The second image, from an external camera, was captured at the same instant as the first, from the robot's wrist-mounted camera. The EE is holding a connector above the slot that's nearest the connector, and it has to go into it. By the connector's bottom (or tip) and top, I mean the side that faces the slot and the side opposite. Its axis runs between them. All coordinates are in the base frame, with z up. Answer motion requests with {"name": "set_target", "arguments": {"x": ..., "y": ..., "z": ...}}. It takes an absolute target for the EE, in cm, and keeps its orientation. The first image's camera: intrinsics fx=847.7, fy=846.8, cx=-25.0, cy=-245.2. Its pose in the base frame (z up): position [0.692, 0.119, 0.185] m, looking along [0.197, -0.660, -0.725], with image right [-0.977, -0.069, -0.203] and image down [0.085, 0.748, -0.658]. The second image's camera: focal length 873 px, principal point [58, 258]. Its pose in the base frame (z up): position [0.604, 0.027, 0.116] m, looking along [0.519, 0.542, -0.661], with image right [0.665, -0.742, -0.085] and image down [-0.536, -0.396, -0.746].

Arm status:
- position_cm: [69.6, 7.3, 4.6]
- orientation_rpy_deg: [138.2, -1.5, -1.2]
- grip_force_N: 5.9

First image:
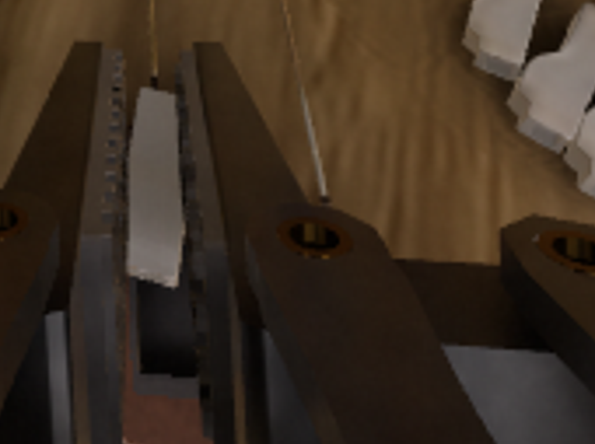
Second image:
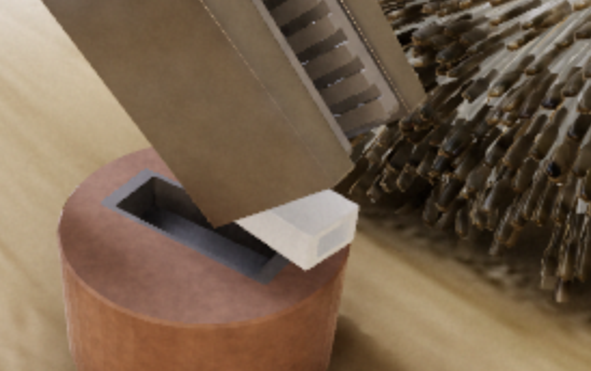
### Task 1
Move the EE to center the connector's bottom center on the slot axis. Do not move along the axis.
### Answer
{"name": "set_target", "arguments": {"x": 69.5, "y": 8.3, "z": 4.6}}
